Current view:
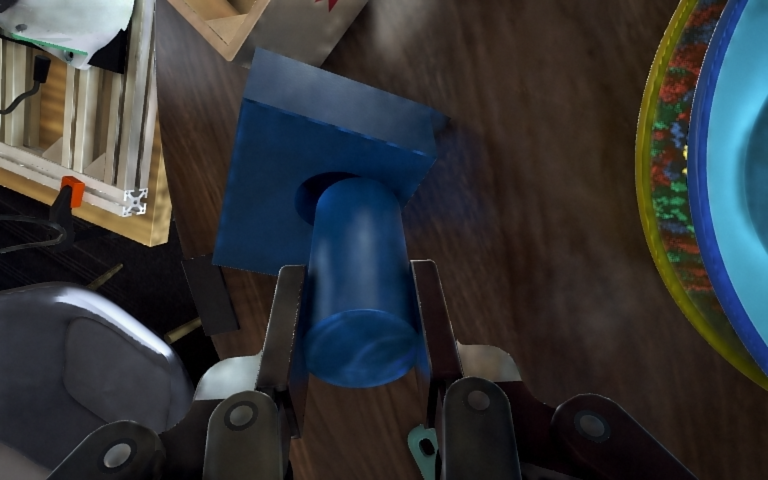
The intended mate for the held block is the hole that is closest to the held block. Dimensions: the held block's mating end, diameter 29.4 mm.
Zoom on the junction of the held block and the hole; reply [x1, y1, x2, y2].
[170, 110, 540, 480]
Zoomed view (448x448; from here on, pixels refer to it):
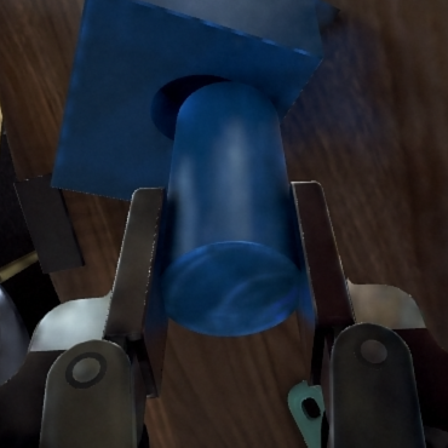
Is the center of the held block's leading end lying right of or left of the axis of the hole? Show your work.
Leading end at x=227, y=125, hole at x=203, y=114
Gap along the axis ≈ 4.1 mm
Pushed straight in, it lands at x=227, y=115
Its miss has a component of 23.8 px right
Scale that way ≈ 3.43 px/mm
Offset = 23.8 / 3.43 = 6.9 mm
Answer: Right
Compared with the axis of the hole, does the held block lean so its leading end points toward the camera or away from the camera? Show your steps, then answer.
If it were straight, the held block would be seen about 48° from end-on
It's seen about 34° from end-on
Its tail end leans 48 - 34 = 14° toward the camera, so its leading end points away from the camera
Answer: Away
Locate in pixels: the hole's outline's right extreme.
x=256, y=114
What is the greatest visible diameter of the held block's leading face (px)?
102 px
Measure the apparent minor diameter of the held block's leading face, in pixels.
84 px
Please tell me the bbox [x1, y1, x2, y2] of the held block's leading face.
[176, 80, 278, 165]
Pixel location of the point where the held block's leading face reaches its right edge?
x=278, y=126
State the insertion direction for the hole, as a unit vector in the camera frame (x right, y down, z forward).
[-0.05, -0.78, 0.62]
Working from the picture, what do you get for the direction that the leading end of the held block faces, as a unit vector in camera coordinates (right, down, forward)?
[-0.06, -0.61, 0.79]
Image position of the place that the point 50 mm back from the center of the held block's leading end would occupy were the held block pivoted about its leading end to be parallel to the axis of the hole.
x=229, y=287
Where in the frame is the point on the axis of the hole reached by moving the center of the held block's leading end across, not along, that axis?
x=203, y=124
